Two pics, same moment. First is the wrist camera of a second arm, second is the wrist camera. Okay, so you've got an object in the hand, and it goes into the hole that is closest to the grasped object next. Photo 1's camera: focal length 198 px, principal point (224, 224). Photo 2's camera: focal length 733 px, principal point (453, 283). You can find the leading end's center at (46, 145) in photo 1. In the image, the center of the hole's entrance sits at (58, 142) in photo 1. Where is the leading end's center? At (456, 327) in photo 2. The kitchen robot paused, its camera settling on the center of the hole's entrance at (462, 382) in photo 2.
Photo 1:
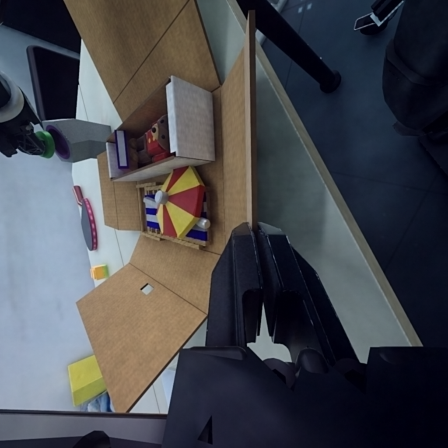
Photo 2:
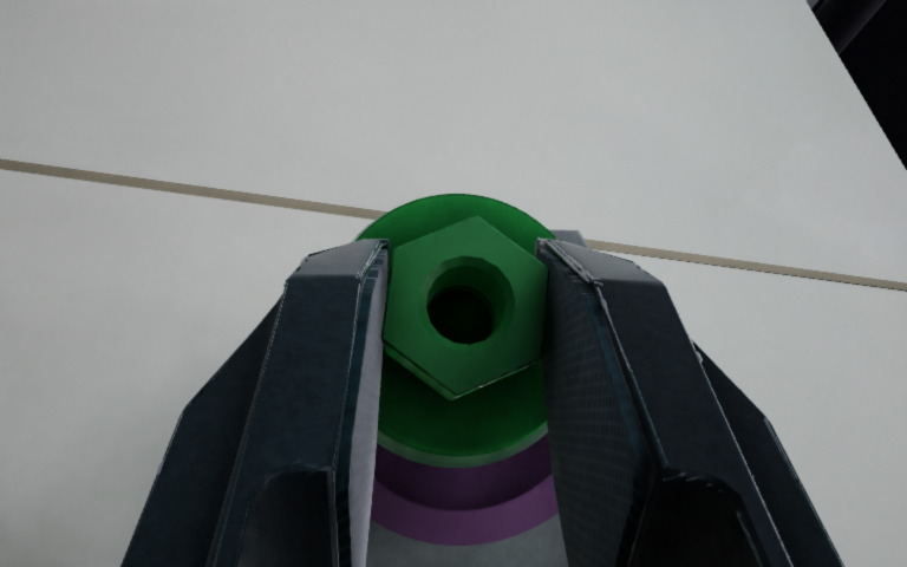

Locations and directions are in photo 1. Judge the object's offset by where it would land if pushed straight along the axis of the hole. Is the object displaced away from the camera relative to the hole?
Yes
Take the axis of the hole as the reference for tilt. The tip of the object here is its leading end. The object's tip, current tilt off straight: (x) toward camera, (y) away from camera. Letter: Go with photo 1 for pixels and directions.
y
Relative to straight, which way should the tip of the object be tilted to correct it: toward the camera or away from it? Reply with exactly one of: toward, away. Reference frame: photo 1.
toward
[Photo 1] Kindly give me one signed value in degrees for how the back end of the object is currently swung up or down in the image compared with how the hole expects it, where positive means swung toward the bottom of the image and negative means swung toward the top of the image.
-19°
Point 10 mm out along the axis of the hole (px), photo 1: (51, 144)
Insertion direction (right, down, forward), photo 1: [0.45, -0.50, 0.74]
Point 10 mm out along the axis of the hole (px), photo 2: (453, 358)
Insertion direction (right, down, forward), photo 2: [0.14, 0.50, 0.86]
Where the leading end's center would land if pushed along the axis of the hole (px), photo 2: (469, 370)
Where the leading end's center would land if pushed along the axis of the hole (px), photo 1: (57, 142)
